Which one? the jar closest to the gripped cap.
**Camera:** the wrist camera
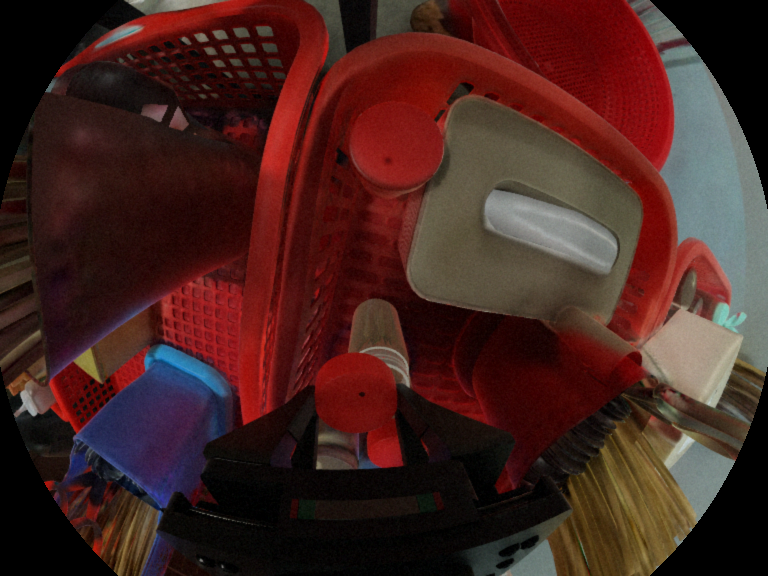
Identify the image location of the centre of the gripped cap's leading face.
(355, 386)
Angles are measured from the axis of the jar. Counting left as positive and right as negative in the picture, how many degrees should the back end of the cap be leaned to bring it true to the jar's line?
4°
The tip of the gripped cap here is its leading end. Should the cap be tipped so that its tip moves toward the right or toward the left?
Its tip should move toward the right.
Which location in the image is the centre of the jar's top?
(379, 388)
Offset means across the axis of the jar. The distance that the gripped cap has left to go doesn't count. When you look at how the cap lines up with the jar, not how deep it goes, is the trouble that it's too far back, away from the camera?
No
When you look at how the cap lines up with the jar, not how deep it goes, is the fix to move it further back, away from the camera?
Yes
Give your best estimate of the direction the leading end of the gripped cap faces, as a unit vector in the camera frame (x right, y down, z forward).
[-0.12, -0.29, 0.95]
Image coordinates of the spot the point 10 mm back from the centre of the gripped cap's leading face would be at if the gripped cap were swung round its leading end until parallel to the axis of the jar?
(354, 397)
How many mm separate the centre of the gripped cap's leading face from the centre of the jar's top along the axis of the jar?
4 mm
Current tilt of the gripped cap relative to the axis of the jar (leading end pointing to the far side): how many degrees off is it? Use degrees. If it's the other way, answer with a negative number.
1
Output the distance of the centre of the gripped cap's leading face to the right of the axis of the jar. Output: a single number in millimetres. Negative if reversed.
-13
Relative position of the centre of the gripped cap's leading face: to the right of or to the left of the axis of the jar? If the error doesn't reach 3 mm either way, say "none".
left
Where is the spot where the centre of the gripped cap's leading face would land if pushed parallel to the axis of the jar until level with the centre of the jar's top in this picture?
(355, 381)
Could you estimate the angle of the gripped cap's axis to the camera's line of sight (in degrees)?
37
